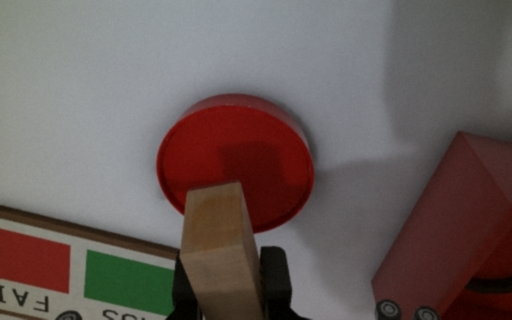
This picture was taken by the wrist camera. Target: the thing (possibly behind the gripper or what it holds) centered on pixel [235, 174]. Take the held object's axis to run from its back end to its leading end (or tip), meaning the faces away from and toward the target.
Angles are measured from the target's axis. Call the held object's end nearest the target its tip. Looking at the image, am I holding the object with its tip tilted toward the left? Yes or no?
Yes

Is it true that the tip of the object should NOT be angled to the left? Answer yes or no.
yes

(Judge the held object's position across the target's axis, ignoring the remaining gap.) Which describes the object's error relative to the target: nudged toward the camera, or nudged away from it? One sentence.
It's nudged away from the camera.

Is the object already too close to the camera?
No

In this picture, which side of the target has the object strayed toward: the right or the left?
It has strayed toward the right.

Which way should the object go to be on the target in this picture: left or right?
left

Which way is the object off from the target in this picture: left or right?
right

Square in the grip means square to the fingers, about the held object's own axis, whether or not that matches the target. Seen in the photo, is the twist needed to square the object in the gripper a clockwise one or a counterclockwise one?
It's a clockwise twist.

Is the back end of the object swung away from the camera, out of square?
No

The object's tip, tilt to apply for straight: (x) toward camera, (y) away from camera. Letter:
x

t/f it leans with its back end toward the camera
true
